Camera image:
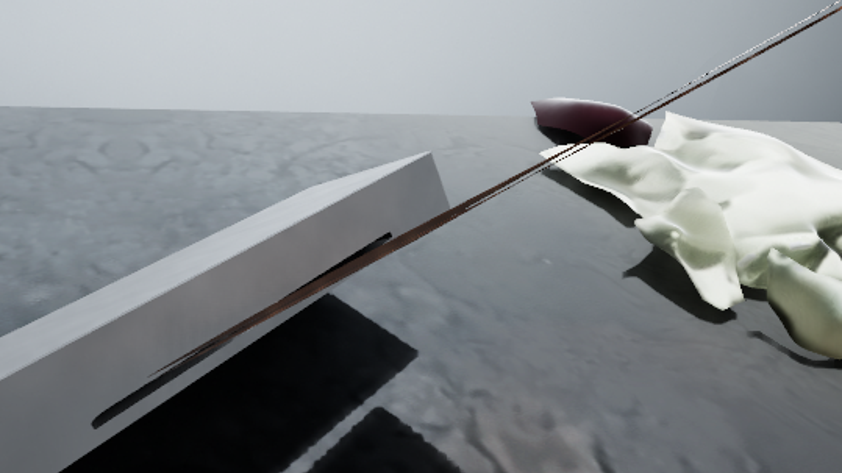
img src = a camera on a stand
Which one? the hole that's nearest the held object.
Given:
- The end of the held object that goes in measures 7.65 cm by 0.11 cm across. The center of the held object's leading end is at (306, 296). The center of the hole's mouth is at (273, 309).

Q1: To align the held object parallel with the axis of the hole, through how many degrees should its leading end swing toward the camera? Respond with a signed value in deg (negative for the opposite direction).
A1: -1

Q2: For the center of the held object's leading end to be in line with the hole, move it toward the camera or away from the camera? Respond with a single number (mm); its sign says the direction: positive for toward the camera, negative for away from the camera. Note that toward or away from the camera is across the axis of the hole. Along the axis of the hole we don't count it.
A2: 2.5

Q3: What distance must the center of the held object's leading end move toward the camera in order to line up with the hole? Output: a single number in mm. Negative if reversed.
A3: 2.5

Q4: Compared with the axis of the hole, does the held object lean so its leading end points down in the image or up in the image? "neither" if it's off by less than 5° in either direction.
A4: Down

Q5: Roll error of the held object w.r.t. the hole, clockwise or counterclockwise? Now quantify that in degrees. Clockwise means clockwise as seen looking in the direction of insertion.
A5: Clockwise, 5°

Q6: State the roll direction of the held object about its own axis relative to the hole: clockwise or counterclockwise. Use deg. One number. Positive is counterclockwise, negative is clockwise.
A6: -5

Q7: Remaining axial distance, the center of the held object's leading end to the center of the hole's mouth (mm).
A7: 6.4 mm

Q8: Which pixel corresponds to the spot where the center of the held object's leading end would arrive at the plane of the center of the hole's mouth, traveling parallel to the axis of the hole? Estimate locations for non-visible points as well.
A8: (282, 300)

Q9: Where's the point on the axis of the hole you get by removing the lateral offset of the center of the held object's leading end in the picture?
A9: (297, 305)
